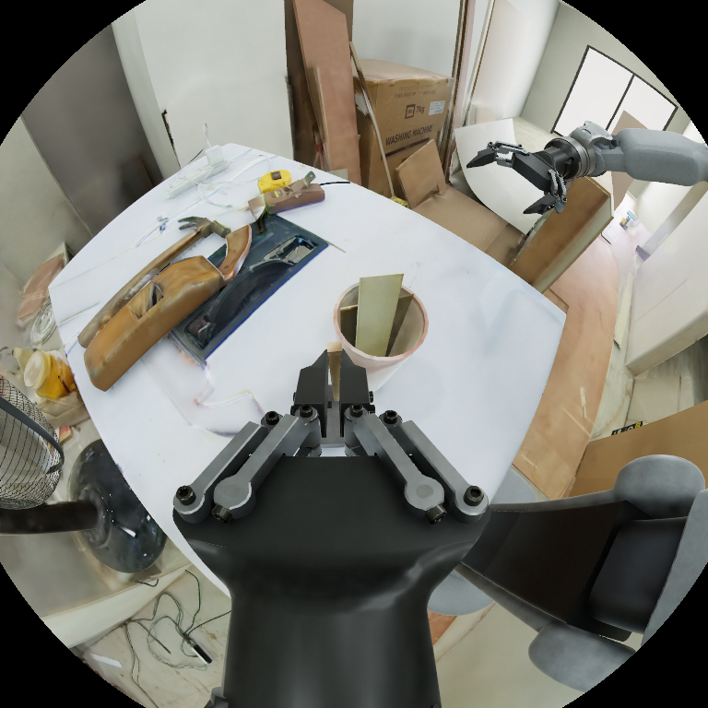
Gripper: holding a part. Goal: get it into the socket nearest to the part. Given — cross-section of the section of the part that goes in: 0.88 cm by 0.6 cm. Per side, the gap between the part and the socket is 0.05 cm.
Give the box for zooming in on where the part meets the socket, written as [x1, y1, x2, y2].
[290, 340, 390, 440]
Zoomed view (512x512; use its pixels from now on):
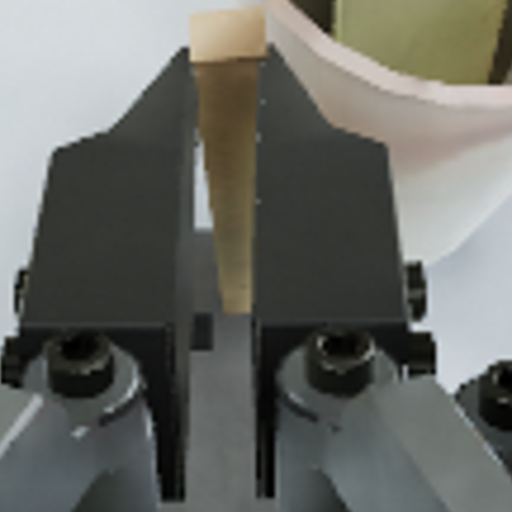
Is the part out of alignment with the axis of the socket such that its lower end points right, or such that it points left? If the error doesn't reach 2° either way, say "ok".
ok
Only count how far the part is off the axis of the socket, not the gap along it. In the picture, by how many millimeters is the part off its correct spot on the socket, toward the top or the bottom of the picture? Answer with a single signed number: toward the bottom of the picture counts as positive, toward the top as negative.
-6.1 mm
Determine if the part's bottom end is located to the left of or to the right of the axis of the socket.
right
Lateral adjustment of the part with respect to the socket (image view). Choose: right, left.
Left
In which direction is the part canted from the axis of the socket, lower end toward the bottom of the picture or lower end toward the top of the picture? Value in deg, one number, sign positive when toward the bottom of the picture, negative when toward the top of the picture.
0
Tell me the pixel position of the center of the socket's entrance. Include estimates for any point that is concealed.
(185, 332)
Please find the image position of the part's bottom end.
(246, 297)
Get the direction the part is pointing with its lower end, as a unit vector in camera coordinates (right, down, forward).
[-0.03, 0.41, 0.91]
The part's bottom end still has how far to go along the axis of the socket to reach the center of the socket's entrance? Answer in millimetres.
Unclear from nearly end-on: probably 0 to 16 mm. A side view would settle it.
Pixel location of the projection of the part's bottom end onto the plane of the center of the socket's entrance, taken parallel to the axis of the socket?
(246, 302)
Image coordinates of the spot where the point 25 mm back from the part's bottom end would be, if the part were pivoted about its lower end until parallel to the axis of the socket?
(246, 258)
